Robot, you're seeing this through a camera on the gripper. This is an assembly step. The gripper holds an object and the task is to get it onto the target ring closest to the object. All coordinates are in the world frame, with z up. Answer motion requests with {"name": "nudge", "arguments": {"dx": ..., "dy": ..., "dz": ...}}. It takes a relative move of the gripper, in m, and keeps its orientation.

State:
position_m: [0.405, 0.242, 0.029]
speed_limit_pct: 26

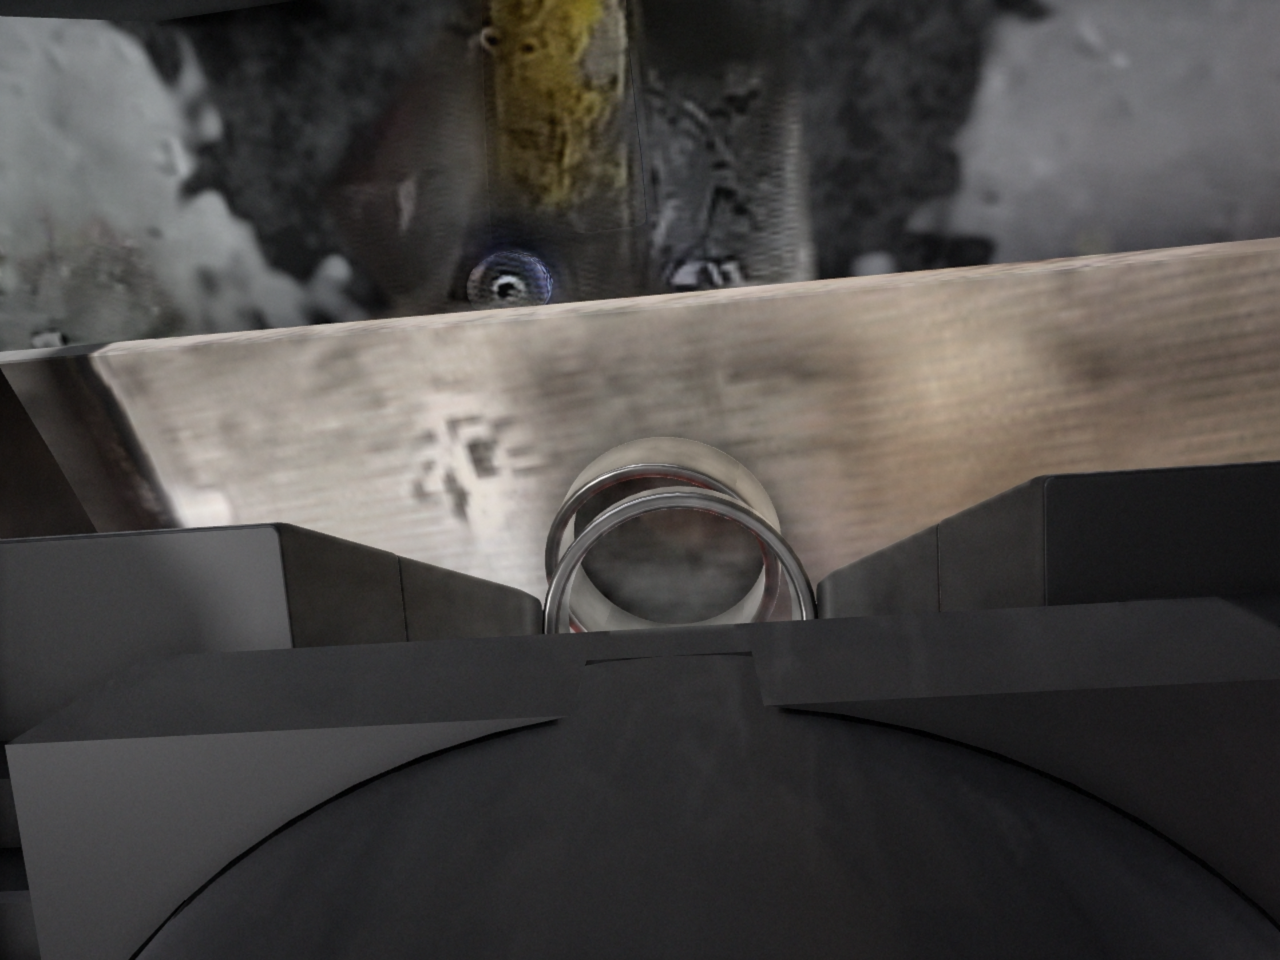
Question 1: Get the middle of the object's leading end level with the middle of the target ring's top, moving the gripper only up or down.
{"name": "nudge", "arguments": {"dx": 0.000, "dy": 0.000, "dz": -0.011}}
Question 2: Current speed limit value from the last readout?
26%
